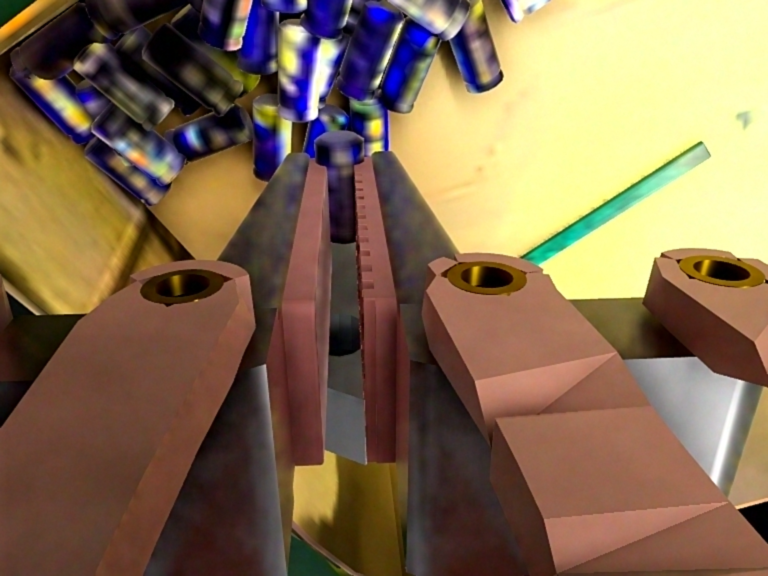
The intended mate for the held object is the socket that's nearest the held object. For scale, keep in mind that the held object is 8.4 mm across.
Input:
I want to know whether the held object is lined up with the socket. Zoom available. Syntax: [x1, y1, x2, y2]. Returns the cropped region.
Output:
[130, 160, 480, 510]
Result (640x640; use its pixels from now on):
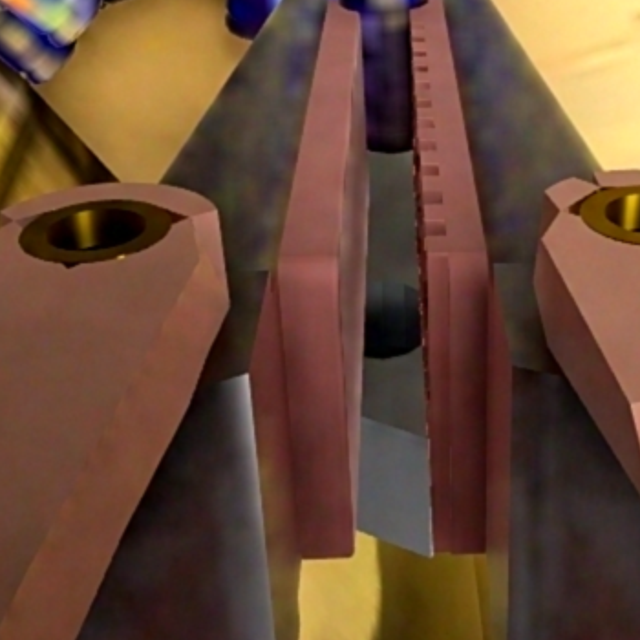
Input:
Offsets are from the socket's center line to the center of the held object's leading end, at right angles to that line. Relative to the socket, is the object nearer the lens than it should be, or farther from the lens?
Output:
Farther
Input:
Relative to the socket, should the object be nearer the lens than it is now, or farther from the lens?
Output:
Nearer
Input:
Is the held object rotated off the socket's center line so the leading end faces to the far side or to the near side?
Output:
Near side
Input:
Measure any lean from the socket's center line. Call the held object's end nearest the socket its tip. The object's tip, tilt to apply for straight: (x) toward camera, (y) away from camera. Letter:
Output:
y
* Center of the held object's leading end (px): [391, 138]
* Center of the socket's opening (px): [381, 318]
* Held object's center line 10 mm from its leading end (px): [386, 43]
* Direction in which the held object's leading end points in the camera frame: [0.01, 0.85, 0.53]
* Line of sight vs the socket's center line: 44°
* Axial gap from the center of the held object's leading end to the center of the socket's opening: 24 mm
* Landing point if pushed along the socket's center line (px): [398, 307]
